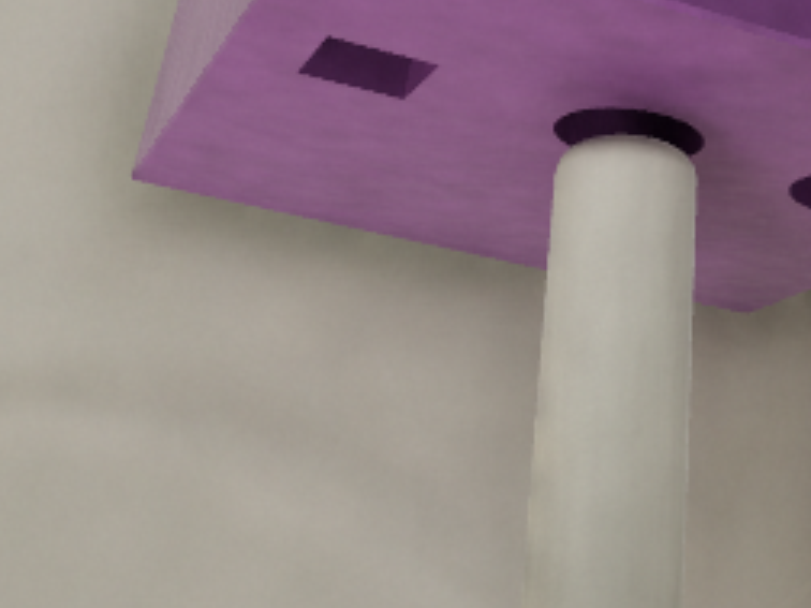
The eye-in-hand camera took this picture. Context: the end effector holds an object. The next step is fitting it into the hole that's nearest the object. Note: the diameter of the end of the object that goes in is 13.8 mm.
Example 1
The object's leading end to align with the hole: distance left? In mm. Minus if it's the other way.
0.0
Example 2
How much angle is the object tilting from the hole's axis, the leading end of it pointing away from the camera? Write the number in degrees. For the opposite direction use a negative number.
0.7
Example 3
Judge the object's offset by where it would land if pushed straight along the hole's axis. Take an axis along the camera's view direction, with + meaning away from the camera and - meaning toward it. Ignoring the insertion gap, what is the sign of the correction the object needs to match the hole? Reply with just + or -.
+
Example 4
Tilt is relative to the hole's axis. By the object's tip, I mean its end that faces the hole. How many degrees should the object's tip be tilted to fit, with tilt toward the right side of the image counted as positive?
3.0°
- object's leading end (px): (627, 151)
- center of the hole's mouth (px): (628, 136)
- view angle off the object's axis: 69.8°
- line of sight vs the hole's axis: 70.0°
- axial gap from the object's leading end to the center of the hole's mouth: 4.3 mm
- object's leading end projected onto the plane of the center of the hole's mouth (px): (631, 109)
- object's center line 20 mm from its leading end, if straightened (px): (604, 359)
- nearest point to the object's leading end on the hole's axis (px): (624, 176)
